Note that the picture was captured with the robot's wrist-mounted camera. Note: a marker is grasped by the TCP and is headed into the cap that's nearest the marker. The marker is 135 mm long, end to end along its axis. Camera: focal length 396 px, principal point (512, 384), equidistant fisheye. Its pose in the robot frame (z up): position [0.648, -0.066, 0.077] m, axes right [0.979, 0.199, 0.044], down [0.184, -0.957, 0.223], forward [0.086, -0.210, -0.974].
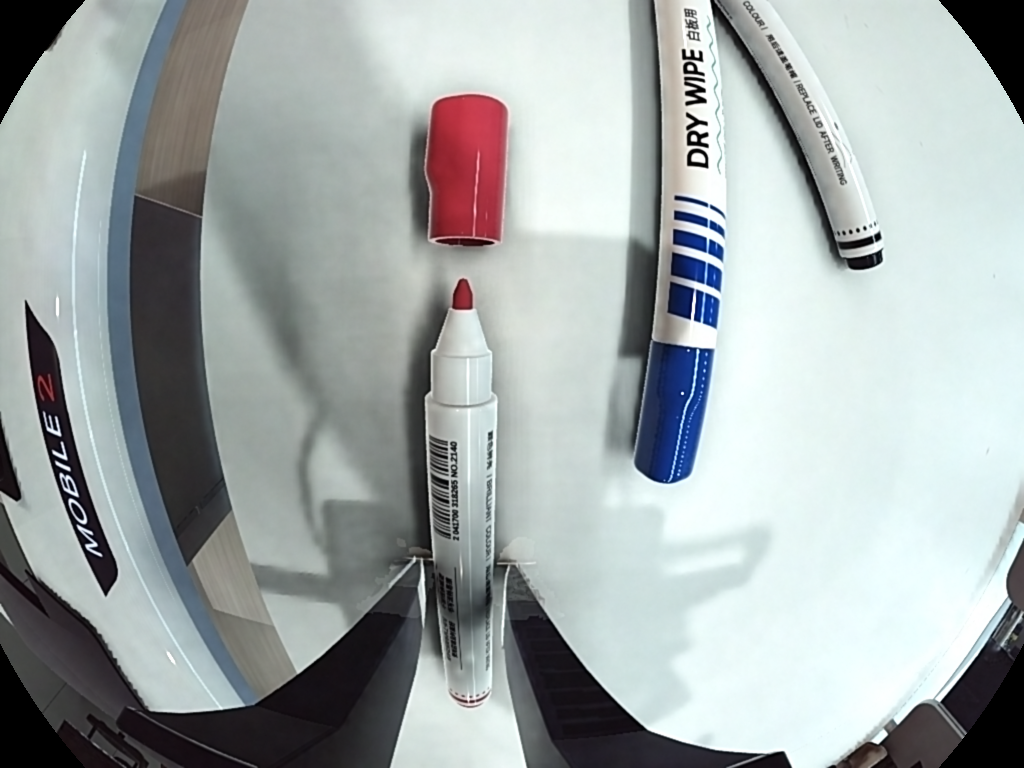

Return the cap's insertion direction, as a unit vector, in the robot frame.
[-0.15, 0.99, 0.00]
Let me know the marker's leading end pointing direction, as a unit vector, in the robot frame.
[-0.16, 0.99, 0.05]
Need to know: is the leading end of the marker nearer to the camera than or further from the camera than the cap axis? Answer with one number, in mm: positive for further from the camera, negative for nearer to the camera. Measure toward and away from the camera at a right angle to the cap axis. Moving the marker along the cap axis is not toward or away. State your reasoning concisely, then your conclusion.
Leading end at (463, 278), cap at (465, 241)
Gap along the axis ≈ 7.7 mm
Pushed straight in, it lands at (465, 238)
Its miss has a component of 3.2 px nearer to the camera
Scale that way ≈ 0.67 px/mm
Offset = 3.2 / 0.67 = 4.8 mm
Answer: -4.8
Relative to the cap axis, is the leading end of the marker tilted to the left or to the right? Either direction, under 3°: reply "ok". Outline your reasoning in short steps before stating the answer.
Leading end at (463, 278)
50 mm back along its center line: (461, 506)
If it were straight, that would be at (459, 511)
The difference has a component of 2.6 px to the right
At about 4.43 px/mm, that's 2.6 / 4.43 = 0.6 mm
Its tail end leans asin(0.6 / 50) = 1° that way, so its leading end points to the left
Answer: ok
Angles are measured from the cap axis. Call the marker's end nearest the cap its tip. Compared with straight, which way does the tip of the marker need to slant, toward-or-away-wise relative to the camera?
Away from the camera
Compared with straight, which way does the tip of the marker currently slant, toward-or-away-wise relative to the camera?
Toward the camera
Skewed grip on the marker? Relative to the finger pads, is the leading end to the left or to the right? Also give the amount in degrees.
right, 1°
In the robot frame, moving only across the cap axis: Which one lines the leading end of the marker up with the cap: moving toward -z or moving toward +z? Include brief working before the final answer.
Move to the right ≈ 0.0 mm, along [0.99, 0.15, -0.08]
Move further from the camera ≈ 4.7 mm, along [-0.08, -0.01, -1.00]
z: 0.0 × -0.08 + 4.7 × -1.0 = -4.7 mm
Answer: -z
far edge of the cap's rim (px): (464, 245)
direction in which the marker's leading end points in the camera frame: [0.04, -0.96, -0.27]
